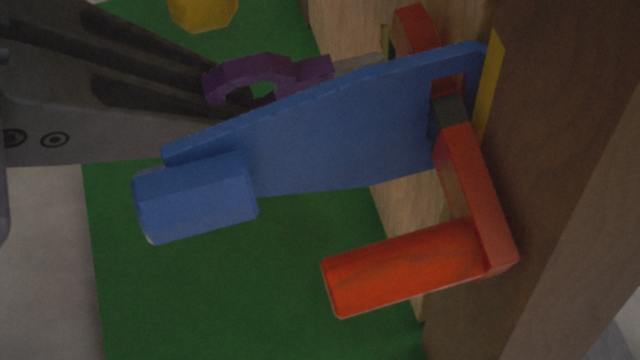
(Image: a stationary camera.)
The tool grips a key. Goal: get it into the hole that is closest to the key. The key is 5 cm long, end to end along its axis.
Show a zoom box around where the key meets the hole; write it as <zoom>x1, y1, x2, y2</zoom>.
<zoom>260, 0, 420, 160</zoom>
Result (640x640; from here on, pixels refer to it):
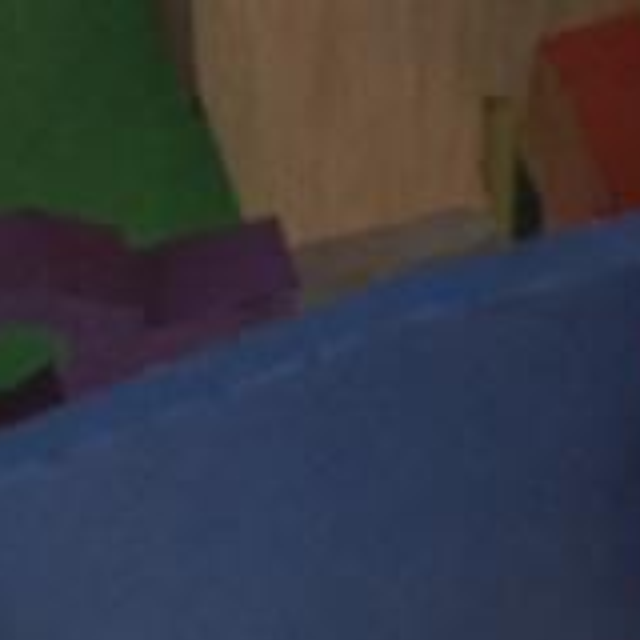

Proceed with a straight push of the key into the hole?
No. Roll the key 16° counterclockwise, as seen from its back end. Then slide it straight in.

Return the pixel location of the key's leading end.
(493, 244)

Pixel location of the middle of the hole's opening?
(525, 231)

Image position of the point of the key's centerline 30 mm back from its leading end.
(74, 343)

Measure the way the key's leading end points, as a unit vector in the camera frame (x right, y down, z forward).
[0.96, -0.24, 0.11]

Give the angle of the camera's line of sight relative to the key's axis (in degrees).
77°

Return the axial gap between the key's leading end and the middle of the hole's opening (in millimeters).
2.5 mm

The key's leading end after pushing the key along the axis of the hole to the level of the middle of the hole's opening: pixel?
(527, 235)
